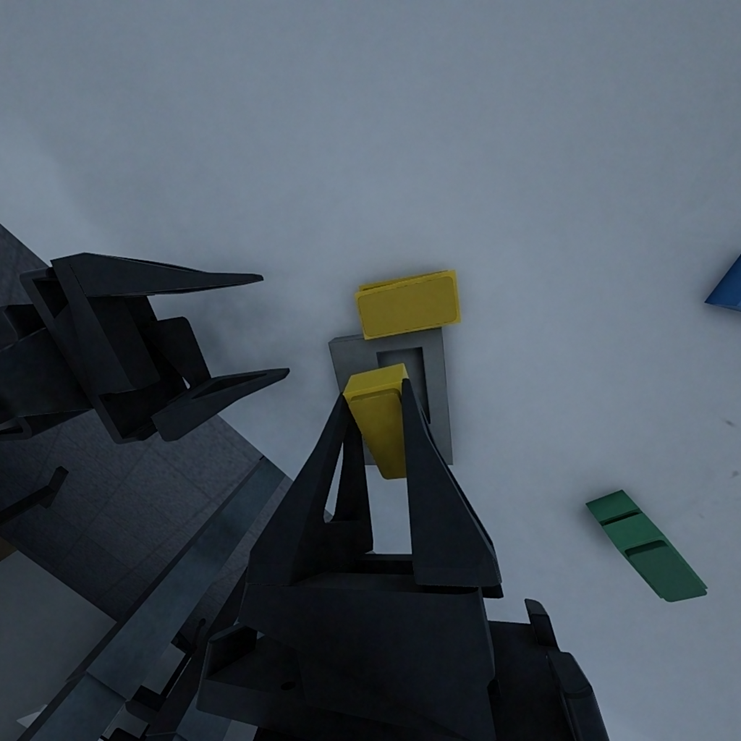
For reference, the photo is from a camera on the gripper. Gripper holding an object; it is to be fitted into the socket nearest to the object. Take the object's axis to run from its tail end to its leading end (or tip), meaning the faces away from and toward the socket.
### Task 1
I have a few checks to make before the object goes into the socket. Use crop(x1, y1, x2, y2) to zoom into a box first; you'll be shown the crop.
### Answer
crop(270, 280, 510, 520)
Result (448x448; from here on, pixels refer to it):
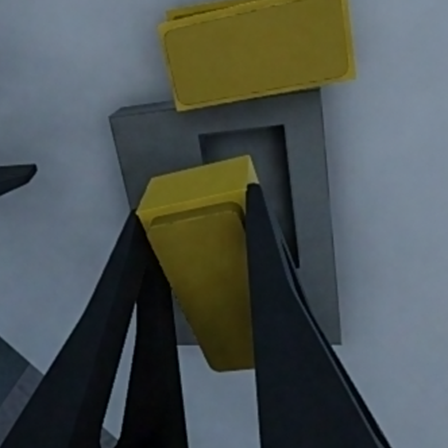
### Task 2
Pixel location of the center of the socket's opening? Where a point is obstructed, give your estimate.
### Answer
(250, 203)
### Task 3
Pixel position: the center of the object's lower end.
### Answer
(230, 248)
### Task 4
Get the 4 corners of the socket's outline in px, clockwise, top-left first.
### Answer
(197, 134), (284, 124), (300, 268), (221, 271)
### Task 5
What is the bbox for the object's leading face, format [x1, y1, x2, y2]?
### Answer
[150, 154, 301, 322]
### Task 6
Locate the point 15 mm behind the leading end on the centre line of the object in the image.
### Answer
(226, 280)
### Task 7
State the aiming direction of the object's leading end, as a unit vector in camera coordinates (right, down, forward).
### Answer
[0.16, -0.49, 0.86]
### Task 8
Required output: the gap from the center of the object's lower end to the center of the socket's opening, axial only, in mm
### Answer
55.5 mm
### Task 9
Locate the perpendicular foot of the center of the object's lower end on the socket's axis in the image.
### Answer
(238, 273)
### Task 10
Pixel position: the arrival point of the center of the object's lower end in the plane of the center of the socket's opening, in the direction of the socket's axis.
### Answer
(244, 183)
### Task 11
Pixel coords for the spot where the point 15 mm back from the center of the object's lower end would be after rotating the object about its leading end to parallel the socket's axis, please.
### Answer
(224, 273)
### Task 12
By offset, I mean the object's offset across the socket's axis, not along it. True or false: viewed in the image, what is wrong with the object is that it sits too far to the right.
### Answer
False
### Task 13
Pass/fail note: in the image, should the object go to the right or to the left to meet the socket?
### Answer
To the right
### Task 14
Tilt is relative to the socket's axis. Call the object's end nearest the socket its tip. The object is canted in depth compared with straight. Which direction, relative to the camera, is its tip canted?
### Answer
Toward the camera
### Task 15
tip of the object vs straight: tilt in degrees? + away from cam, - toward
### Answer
-8.2°
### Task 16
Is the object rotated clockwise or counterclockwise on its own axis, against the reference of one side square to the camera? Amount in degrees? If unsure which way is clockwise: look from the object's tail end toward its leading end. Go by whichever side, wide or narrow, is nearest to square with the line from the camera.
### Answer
counterclockwise, 23.3°
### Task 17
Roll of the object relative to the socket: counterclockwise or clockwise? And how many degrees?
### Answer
counterclockwise, 8.3°
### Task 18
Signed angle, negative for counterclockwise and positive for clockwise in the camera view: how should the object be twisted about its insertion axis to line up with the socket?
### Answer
8.3°
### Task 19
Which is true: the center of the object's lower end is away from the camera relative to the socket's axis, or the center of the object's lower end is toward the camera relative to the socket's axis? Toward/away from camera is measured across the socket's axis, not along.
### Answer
toward
